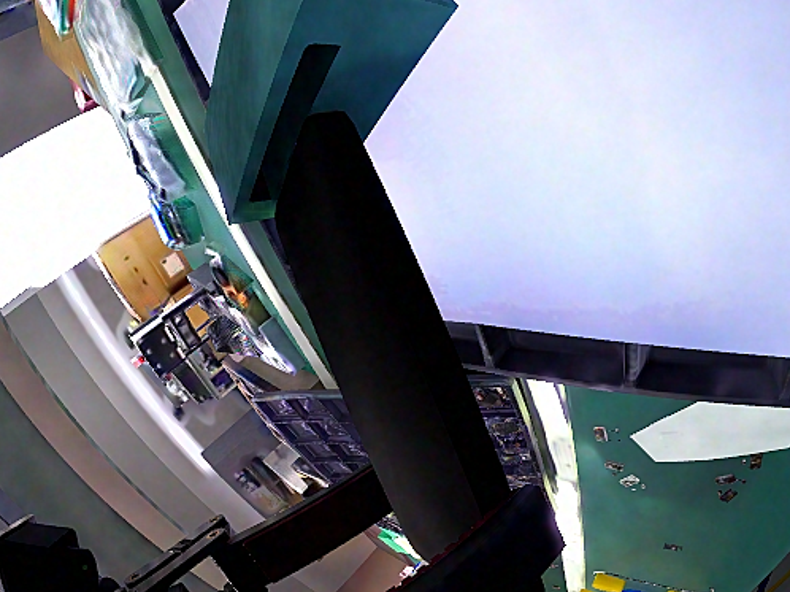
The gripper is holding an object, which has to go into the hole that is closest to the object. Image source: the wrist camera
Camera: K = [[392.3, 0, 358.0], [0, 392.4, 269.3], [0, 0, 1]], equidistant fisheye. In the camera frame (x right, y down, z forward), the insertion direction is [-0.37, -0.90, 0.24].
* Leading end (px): [296, 168]
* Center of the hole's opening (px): [284, 138]
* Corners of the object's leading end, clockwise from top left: [304, 109], [334, 105], [292, 206], [272, 212]
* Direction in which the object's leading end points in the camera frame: [-0.38, -0.91, 0.16]
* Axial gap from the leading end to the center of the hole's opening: 4.2 mm
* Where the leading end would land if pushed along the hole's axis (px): [293, 158]

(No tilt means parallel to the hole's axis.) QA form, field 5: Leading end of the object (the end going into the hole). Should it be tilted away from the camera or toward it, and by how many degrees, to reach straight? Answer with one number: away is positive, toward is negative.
4.6°

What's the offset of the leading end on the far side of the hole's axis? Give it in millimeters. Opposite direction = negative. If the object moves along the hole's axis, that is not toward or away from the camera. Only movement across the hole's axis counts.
13.3

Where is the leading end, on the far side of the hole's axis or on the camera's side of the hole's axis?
Far side

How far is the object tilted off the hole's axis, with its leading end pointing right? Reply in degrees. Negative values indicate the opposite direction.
-0.4

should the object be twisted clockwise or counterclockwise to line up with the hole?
clockwise
